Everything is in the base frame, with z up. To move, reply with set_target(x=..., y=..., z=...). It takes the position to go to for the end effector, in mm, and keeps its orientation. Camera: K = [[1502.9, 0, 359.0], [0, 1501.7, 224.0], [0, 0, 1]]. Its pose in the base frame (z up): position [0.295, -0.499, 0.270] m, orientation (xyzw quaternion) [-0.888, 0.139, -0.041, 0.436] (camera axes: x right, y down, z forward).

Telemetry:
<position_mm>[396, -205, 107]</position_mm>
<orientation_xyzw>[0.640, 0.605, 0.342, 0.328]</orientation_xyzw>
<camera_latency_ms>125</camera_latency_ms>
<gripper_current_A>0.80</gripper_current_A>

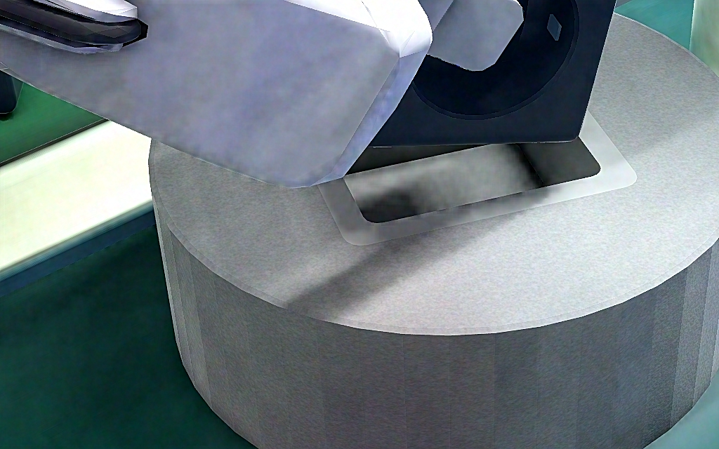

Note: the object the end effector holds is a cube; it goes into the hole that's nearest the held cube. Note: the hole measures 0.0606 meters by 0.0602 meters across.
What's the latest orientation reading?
[0.640, 0.605, 0.342, 0.328]
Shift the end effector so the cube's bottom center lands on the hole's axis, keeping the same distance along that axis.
set_target(x=400, y=-202, z=107)
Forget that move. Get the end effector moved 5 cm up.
set_target(x=396, y=-205, z=157)
